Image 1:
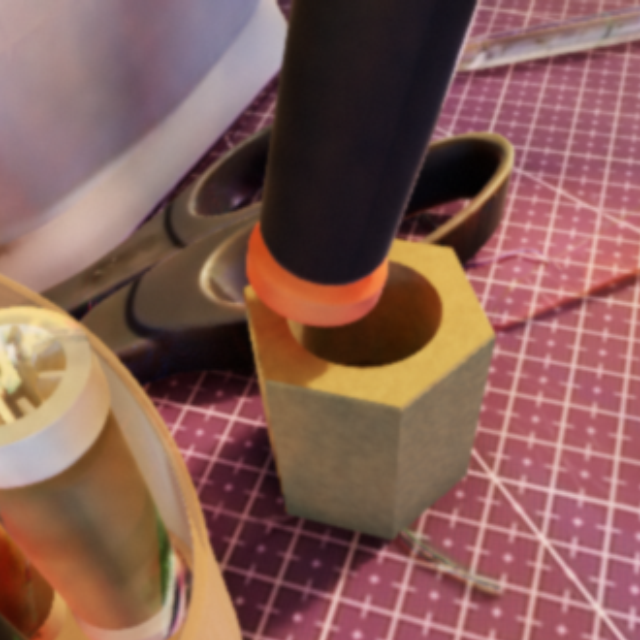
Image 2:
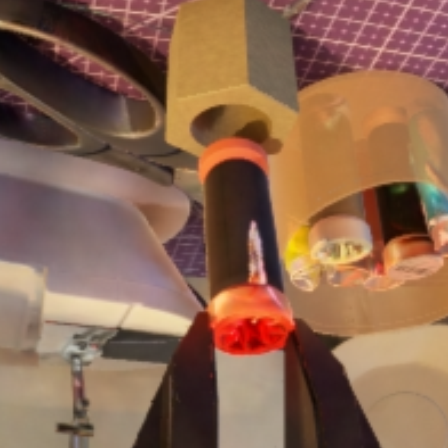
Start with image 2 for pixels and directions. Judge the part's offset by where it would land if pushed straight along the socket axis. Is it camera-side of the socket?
No.
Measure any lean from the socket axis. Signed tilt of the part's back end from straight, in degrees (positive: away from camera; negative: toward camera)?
-14°
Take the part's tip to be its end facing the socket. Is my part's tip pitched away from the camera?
Yes.
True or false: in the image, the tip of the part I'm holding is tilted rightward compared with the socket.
False
